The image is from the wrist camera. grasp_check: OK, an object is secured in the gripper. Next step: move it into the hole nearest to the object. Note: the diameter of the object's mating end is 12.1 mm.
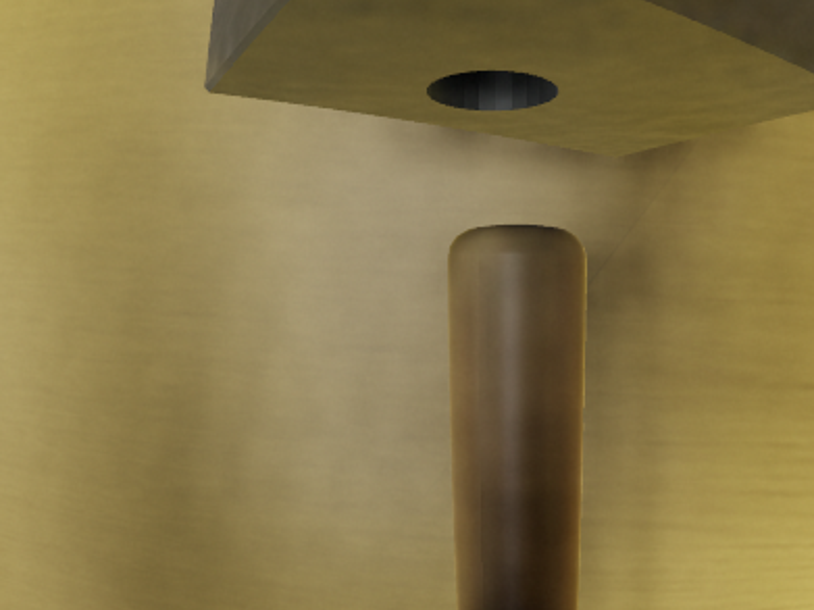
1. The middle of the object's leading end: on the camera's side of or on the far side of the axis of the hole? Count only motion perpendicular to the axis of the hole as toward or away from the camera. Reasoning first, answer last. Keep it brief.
Leading end at [517, 230], hole at [492, 92]
Gap along the axis ≈ 14.1 mm
Pushed straight in, it lands at [516, 77]
Its miss has a component of 14.3 px towards the camera
Scale that way ≈ 3.32 px/mm
Offset = 14.3 / 3.32 = 4.3 mm
So: camera's side

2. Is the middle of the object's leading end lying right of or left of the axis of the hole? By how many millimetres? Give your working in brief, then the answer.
Leading end at [517, 230], hole at [492, 92]
Gap along the axis ≈ 14.1 mm
Pushed straight in, it lands at [516, 77]
Its miss has a component of 24.1 px right
Scale that way ≈ 10.63 px/mm
Offset = 24.1 / 10.63 = 2.3 mm
So: right, 2.3 mm
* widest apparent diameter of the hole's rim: 132 px
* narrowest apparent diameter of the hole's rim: 40 px
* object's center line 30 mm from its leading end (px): [516, 564]
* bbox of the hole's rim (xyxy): [426, 70, 558, 110]
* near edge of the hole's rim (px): [491, 70]
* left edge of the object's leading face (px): [450, 229]
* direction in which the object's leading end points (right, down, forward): [0.00, -1.00, 0.06]
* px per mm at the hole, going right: 10.3
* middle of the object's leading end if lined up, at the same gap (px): [492, 235]
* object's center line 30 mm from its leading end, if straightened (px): [520, 564]
